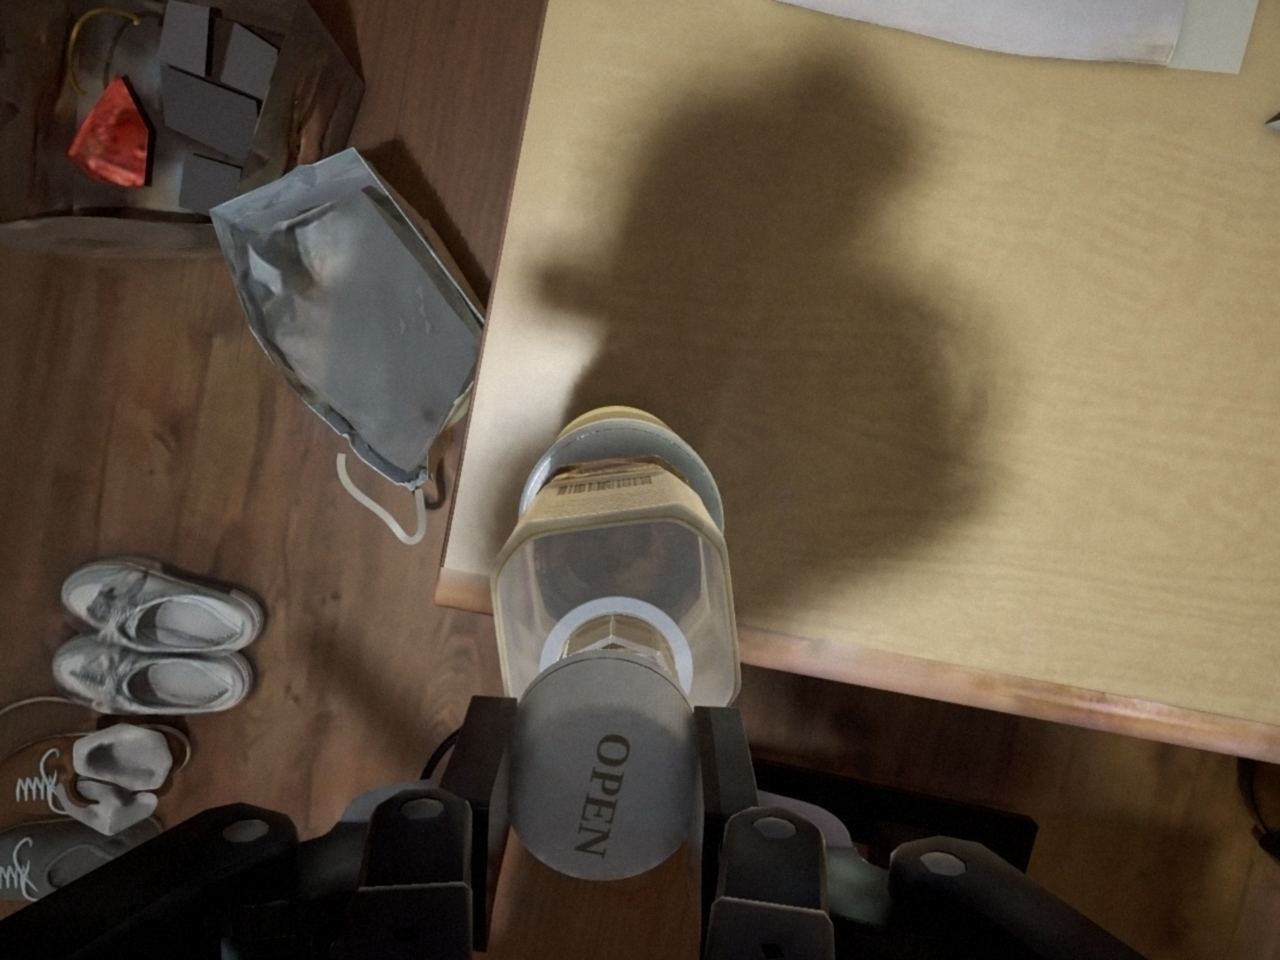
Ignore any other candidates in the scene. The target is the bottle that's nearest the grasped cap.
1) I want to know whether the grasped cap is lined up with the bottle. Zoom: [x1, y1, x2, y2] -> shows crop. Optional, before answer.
[460, 510, 780, 830]
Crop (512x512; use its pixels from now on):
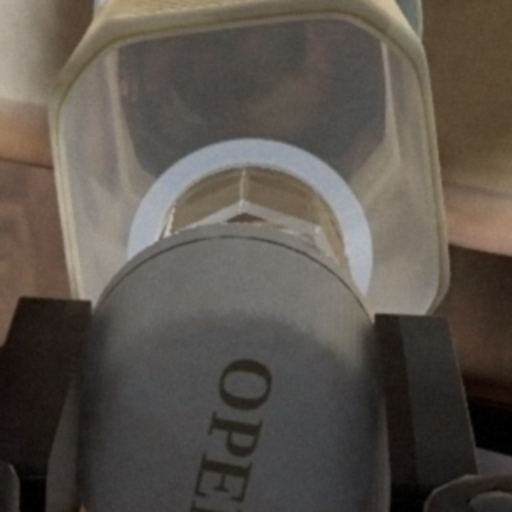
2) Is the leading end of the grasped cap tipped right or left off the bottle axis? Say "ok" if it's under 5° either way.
ok
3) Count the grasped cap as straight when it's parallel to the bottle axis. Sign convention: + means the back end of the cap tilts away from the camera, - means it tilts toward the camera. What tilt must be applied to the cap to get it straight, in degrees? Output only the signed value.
-6
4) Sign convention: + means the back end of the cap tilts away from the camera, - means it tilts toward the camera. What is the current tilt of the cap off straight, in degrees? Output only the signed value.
+6
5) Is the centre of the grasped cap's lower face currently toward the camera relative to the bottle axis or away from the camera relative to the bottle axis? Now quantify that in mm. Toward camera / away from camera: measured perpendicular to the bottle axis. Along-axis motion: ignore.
3.2 mm toward
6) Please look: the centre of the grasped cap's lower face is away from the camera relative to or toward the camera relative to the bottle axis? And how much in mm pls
3.2 mm toward
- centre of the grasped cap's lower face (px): (231, 360)
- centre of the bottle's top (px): (248, 304)
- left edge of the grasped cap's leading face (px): (82, 355)
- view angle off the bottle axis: 18°
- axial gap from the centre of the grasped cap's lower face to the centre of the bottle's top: 29.1 mm
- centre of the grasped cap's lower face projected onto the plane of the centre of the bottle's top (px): (235, 278)
